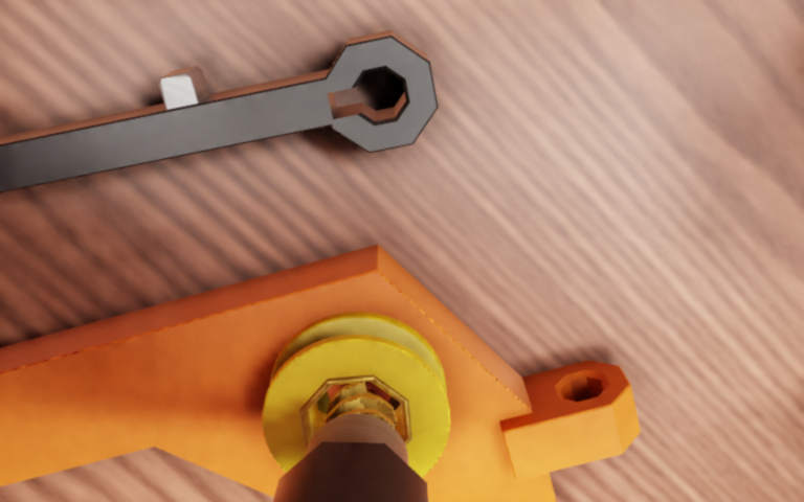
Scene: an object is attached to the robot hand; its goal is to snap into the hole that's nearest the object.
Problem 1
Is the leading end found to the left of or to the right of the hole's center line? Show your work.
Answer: Leading end at (361, 410), hole at (356, 425)
Gap along the axis ≈ 2.0 mm
Pushed straight in, it lands at (362, 404)
Its miss has a component of 4.5 px to the right
Scale that way ≈ 5.6 px/mm
Offset = 4.5 / 5.6 = 0.8 mm
=> Right

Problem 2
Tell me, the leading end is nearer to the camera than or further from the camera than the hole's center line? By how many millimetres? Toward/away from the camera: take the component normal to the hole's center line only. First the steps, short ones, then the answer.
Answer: Leading end at (361, 410), hole at (356, 425)
Gap along the axis ≈ 2.0 mm
Pushed straight in, it lands at (362, 404)
Its miss has a component of 21.1 px nearer to the camera
Scale that way ≈ 4.8 px/mm
Offset = 21.1 / 4.8 = 4.4 mm
=> Nearer, 4.4 mm

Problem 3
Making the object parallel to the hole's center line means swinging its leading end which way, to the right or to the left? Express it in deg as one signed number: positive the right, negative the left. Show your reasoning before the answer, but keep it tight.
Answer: Leading end at (361, 410)
20 mm back along its center line: (355, 475)
If it were straight, that would be at (357, 483)
The difference has a component of 2.6 px to the left
At about 6.65 px/mm, that's 2.6 / 6.65 = 0.4 mm
Its back end leans asin(0.4 / 20) = 1° that way, so its leading end points to the right
=> -1

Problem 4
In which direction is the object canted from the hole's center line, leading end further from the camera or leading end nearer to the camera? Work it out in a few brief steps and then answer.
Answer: If it were straight, the object would be seen about 33° from end-on
It's seen about 28° from end-on
Its back end leans 33 - 28 = 5° nearer to the camera, so its leading end points further from the camera
=> Further
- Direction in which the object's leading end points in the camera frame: [-0.01, -0.28, 0.96]
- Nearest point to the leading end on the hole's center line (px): (355, 431)
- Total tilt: 4 degrees
